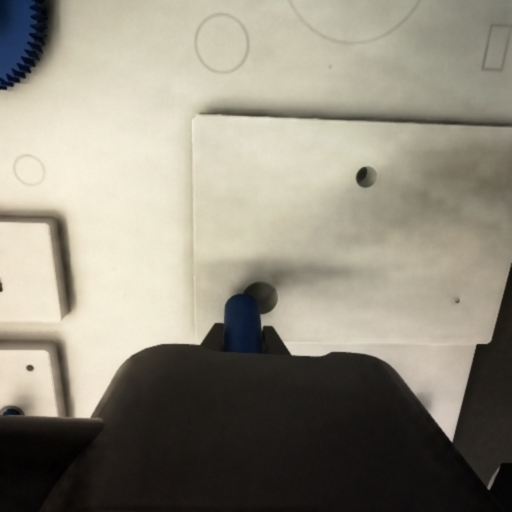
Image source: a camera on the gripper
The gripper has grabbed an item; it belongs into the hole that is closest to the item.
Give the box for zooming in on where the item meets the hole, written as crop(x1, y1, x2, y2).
crop(170, 250, 290, 370)
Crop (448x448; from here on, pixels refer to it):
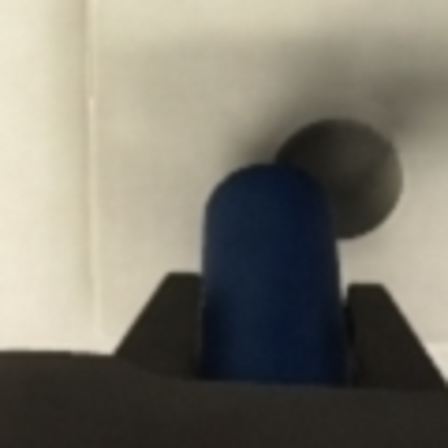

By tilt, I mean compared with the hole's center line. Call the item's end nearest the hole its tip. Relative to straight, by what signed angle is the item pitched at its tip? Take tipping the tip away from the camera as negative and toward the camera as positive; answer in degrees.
+6.0°

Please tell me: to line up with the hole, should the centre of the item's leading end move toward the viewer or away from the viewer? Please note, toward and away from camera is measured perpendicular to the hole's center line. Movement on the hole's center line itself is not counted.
Toward

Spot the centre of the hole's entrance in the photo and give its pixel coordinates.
(336, 181)

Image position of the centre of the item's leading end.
(269, 217)

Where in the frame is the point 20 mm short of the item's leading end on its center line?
(271, 313)

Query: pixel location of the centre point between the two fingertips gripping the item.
(260, 310)

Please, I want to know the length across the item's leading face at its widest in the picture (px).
131

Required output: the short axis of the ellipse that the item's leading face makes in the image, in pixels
111

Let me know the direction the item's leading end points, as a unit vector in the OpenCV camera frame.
[-0.04, -0.43, 0.90]

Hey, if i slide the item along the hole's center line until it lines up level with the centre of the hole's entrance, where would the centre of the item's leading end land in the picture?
(268, 206)
